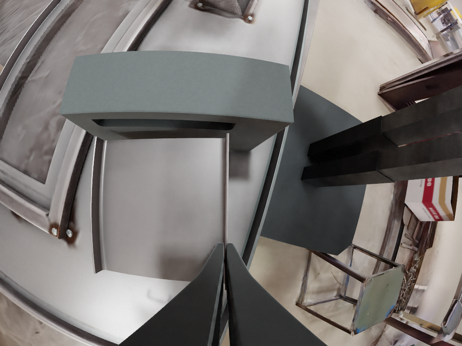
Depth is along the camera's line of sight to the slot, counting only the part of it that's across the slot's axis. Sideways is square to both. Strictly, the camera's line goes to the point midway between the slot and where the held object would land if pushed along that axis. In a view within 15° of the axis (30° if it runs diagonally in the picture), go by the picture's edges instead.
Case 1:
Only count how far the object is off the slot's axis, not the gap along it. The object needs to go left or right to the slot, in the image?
Right
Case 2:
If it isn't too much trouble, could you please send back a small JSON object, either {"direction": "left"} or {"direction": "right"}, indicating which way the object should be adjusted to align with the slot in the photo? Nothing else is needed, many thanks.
{"direction": "right"}
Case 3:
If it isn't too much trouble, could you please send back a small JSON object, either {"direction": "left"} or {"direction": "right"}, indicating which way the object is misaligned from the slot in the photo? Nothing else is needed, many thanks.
{"direction": "left"}
